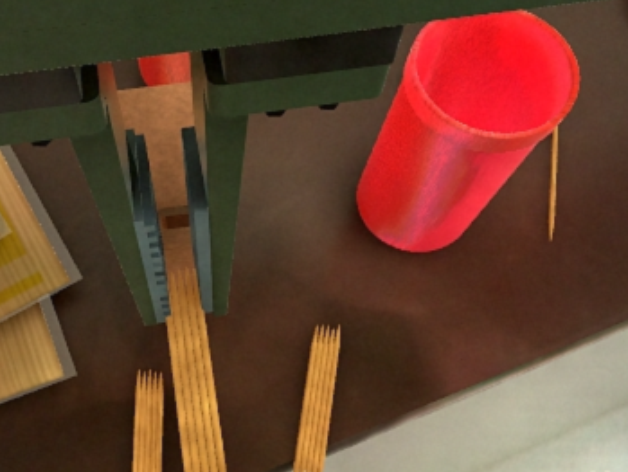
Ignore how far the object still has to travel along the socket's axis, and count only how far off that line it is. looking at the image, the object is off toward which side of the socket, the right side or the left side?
the left side

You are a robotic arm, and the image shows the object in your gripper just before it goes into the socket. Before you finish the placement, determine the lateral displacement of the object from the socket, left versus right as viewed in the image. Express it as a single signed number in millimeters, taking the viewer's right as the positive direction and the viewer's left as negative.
-4 mm
